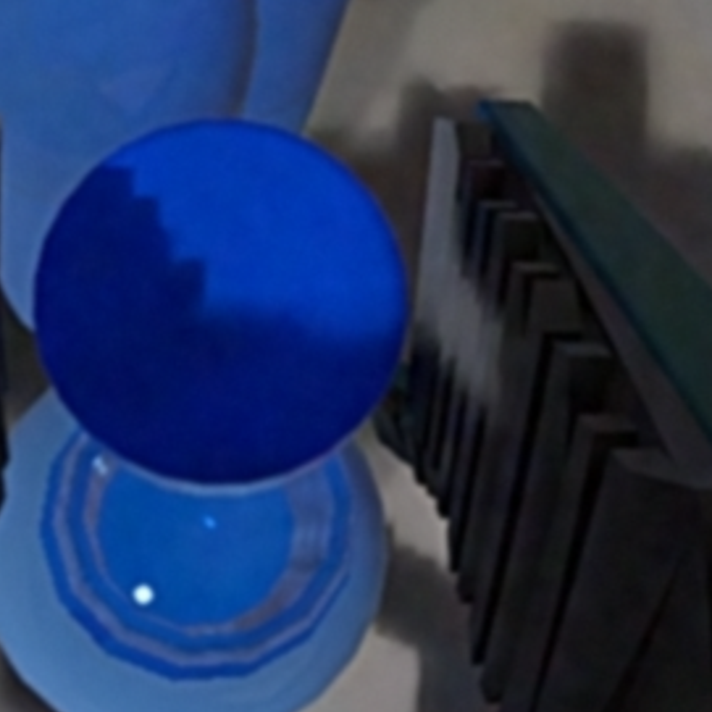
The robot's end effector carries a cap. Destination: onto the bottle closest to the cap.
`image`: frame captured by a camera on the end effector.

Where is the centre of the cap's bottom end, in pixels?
(219, 325)
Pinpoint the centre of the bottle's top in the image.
(210, 509)
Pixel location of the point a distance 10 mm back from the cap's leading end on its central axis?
(220, 301)
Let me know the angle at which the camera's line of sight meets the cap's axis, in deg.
11 degrees
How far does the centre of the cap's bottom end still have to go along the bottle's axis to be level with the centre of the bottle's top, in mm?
Can't tell exactly from nearly end-on: about 0 to 10 mm. A side view would settle it.
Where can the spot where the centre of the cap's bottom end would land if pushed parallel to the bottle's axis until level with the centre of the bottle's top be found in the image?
(217, 331)
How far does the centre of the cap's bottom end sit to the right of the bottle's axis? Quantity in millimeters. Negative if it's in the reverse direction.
1
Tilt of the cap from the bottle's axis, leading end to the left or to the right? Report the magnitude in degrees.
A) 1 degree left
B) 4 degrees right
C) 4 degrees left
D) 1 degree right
B
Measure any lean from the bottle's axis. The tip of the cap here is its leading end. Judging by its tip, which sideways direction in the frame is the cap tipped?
Right
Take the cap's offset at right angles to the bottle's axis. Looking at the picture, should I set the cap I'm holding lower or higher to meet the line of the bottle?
lower
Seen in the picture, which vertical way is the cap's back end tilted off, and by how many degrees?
Down, 4°
